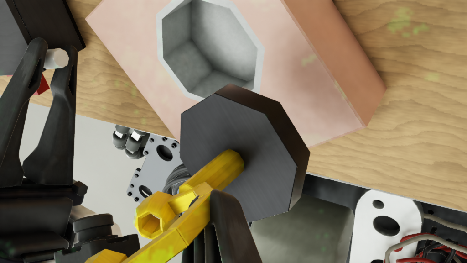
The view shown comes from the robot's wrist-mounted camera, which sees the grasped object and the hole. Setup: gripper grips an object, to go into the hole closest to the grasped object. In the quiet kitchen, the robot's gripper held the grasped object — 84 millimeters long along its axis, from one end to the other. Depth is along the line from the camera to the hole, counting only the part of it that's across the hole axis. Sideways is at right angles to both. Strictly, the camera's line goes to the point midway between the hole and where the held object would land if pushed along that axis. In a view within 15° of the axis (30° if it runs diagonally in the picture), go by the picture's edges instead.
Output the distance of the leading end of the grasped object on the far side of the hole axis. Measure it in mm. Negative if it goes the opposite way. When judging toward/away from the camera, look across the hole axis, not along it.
-17.7
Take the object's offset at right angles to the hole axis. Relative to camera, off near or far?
Near
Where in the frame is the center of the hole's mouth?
x=207, y=53
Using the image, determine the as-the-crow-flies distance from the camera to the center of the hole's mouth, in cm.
20.8 cm
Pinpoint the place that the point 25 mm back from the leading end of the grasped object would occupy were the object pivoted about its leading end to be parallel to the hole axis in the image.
x=212, y=191
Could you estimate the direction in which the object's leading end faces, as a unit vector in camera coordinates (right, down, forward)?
[0.55, -0.42, 0.72]
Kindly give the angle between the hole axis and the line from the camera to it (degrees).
40.8
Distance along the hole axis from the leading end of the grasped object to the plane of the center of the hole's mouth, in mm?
40.0 mm
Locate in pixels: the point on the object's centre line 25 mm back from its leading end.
x=206, y=183
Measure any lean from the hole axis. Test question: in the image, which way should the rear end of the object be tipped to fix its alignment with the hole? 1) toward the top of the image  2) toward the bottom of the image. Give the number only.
2
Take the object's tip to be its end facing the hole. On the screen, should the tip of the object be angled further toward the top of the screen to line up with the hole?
Yes
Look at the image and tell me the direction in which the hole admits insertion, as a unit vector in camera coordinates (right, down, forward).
[0.47, -0.52, 0.71]
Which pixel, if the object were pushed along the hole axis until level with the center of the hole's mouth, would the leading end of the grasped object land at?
x=291, y=95
